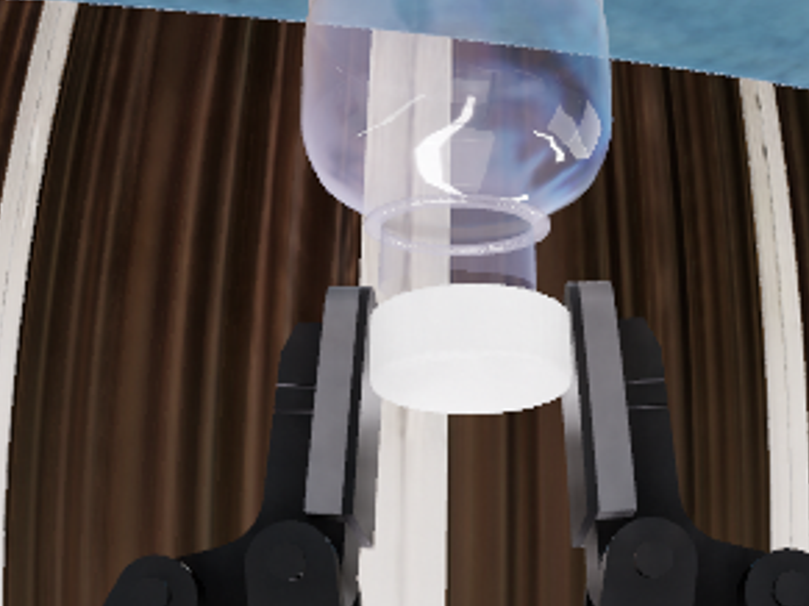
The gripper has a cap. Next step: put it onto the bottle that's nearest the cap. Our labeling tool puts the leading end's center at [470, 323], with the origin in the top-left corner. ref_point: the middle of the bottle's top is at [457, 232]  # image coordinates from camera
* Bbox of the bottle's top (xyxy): [363, 201, 550, 256]
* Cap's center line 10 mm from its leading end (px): [470, 383]
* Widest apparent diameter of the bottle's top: 187 px
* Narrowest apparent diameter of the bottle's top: 55 px
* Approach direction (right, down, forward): [0.00, -0.94, 0.34]
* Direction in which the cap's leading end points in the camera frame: [0.00, -0.86, 0.51]
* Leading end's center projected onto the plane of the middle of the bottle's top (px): [469, 227]
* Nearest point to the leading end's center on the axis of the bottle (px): [457, 325]

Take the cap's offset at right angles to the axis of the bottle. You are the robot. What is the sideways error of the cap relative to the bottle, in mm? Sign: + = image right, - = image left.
+2.1 mm

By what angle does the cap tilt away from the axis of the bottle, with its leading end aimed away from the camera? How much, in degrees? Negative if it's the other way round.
+10.6

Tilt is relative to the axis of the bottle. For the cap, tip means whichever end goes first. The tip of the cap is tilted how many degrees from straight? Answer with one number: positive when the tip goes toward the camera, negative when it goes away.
-10.6°

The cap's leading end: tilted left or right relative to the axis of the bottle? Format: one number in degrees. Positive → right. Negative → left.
-0.2
